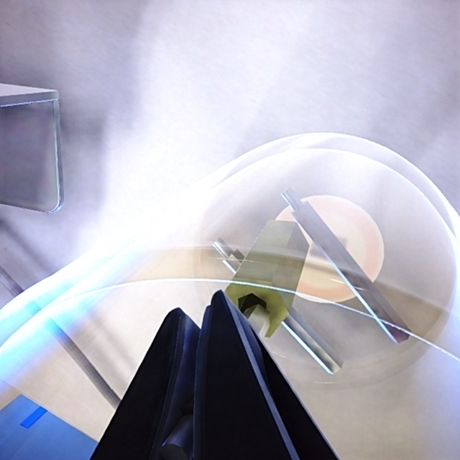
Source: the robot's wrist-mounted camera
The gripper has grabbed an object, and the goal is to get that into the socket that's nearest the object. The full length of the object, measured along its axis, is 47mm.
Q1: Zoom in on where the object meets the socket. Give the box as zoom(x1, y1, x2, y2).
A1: zoom(200, 260, 300, 360)
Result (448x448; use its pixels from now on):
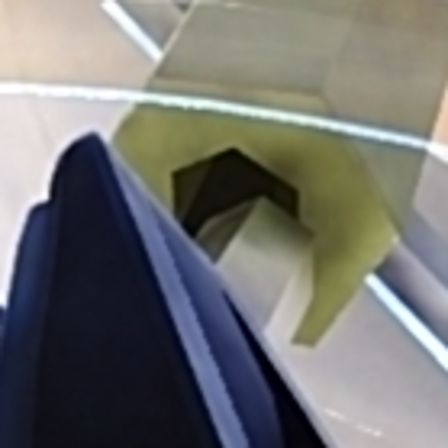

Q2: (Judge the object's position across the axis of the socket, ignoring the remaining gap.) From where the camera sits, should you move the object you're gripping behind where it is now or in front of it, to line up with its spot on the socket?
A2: In front

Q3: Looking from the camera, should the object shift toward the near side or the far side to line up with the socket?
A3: Near side

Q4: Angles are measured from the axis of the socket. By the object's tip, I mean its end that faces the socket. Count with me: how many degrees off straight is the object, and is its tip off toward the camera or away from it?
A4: 15.1 degrees, away from the camera.

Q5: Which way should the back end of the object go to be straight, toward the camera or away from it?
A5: Away from the camera, by 15.1°.

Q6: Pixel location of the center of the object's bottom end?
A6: (260, 257)

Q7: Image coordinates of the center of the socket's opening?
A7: (235, 214)

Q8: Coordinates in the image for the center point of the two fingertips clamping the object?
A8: (53, 275)

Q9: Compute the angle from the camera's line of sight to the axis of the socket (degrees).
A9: 33.2°

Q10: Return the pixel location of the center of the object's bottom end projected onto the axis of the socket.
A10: (228, 228)

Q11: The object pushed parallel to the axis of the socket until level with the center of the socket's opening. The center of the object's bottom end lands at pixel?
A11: (266, 242)
